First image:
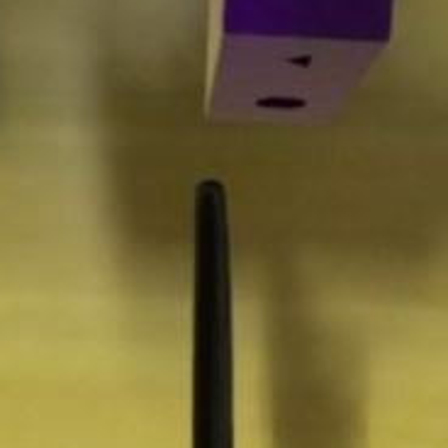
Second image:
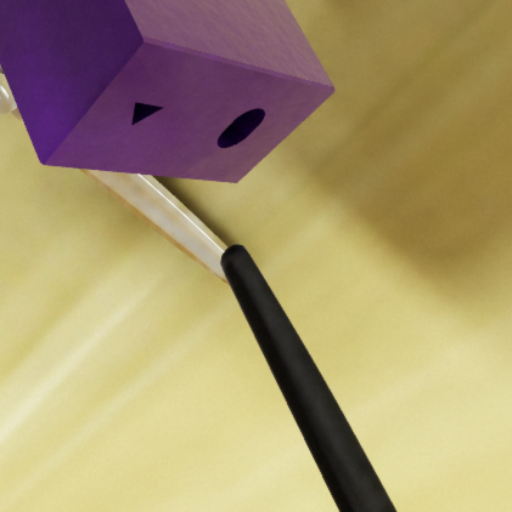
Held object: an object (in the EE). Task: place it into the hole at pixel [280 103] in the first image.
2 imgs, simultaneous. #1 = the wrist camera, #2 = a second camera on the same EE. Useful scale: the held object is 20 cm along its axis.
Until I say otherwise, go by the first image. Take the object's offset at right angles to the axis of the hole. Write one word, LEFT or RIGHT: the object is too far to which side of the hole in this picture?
LEFT
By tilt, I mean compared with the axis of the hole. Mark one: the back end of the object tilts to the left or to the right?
right
